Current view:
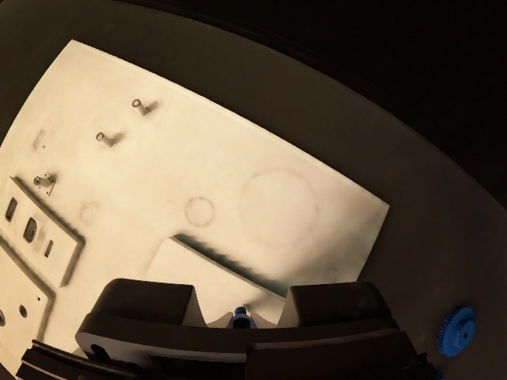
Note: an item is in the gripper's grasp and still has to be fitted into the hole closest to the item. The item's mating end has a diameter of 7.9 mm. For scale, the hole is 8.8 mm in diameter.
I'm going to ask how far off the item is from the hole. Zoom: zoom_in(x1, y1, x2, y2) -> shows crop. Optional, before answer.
zoom_in(190, 270, 290, 370)
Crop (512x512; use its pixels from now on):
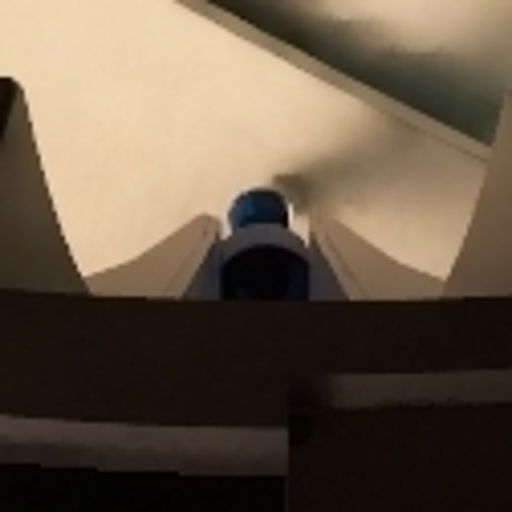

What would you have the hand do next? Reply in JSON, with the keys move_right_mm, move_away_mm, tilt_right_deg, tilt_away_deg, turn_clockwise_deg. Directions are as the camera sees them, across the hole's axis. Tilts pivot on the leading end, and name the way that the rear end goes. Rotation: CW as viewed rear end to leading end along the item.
{"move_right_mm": 0.2, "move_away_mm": 2.1, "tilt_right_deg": 0, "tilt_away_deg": -1, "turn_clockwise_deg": 0}

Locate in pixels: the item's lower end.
(259, 214)

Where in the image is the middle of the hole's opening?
(260, 217)

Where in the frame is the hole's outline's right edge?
(292, 214)

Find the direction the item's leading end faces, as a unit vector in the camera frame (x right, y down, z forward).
[-0.08, 0.13, 0.99]

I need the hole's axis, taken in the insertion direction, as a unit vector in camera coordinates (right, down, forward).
[-0.08, 0.15, 0.99]

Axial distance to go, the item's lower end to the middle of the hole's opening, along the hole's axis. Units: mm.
5.0 mm

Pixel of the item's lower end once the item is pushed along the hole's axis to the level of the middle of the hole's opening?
(258, 203)

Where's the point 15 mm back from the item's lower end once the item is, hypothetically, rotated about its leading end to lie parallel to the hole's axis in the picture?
(263, 251)

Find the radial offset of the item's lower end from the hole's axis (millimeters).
2.1
